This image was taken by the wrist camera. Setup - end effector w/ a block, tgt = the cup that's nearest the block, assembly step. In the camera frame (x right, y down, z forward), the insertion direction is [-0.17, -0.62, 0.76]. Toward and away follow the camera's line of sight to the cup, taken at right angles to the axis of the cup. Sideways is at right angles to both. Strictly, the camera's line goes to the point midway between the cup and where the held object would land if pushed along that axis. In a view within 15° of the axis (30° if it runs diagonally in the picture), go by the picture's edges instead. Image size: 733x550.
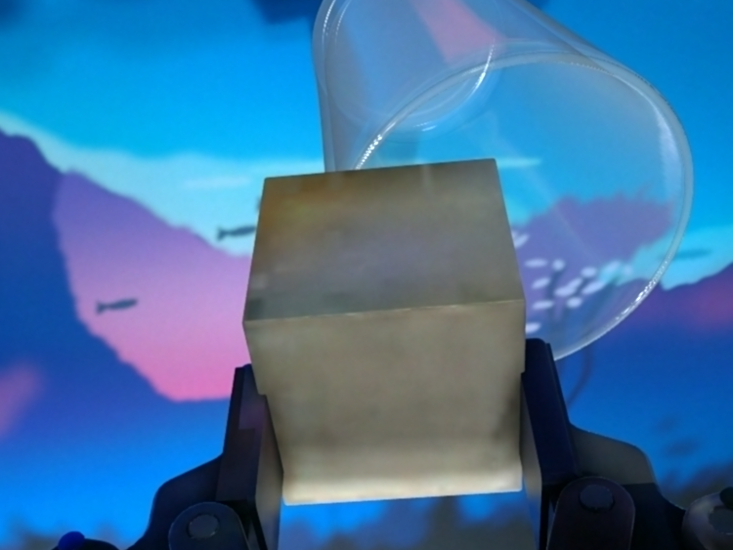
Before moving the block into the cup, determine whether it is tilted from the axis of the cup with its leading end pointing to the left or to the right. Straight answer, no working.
right

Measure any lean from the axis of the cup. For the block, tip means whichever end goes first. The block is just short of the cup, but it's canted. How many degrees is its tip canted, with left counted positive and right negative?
-10°

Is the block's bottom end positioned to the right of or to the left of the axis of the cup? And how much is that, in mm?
left, 30 mm

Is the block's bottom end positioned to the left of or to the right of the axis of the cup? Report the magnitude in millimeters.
left, 30 mm

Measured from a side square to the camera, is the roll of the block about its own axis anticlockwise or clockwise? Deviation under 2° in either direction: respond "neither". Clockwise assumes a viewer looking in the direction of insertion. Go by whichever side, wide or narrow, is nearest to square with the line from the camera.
anticlockwise
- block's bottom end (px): (388, 262)
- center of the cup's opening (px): (515, 235)
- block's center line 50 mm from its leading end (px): (392, 413)
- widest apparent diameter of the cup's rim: 364 px
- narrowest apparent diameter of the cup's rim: 285 px
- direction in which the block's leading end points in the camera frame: [0.00, -0.65, 0.76]
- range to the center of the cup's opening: 22.9 cm
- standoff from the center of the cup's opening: 6 mm
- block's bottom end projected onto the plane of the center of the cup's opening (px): (383, 248)
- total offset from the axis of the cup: 33 mm
